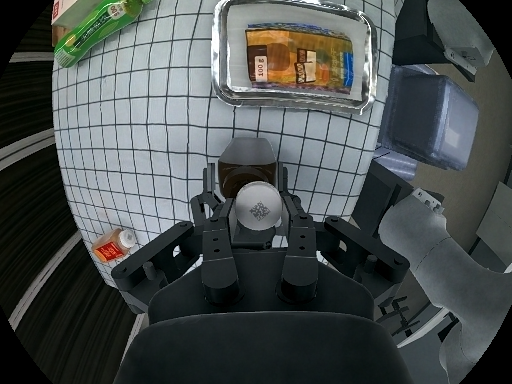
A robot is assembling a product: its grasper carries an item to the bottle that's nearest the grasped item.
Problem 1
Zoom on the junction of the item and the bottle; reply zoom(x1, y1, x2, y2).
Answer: zoom(210, 150, 320, 260)
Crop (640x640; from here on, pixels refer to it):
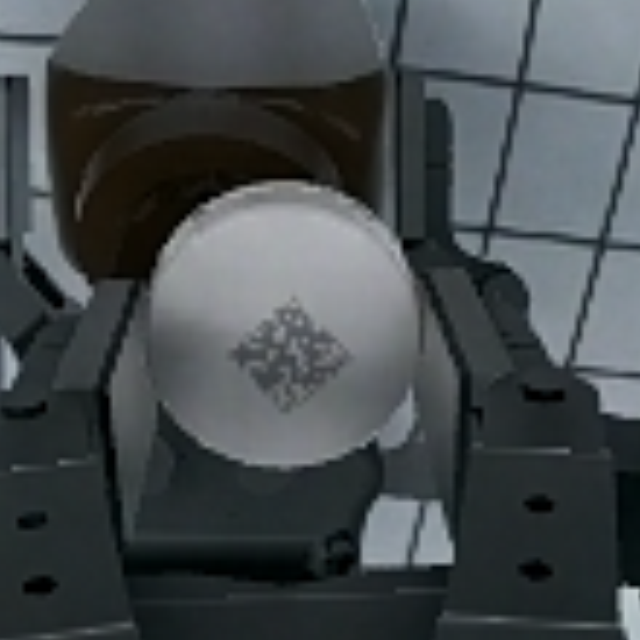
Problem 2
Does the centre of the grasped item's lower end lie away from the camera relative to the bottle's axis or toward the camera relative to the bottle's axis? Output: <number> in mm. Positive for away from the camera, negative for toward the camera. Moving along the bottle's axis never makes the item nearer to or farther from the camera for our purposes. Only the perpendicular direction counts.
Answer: -0.4
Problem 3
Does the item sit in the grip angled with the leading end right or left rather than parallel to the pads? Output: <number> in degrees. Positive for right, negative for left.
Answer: 0
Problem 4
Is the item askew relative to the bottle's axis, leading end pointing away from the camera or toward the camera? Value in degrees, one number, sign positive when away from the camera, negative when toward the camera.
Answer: 12
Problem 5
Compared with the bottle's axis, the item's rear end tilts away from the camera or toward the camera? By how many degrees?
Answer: 12° toward
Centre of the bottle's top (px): [211, 283]
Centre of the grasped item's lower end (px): [283, 312]
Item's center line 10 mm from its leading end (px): [283, 336]
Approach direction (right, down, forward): [-0.02, -0.46, 0.89]
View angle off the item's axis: 18°
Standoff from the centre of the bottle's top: 9.4 mm
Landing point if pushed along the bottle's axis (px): [281, 281]
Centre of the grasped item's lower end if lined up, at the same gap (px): [209, 315]
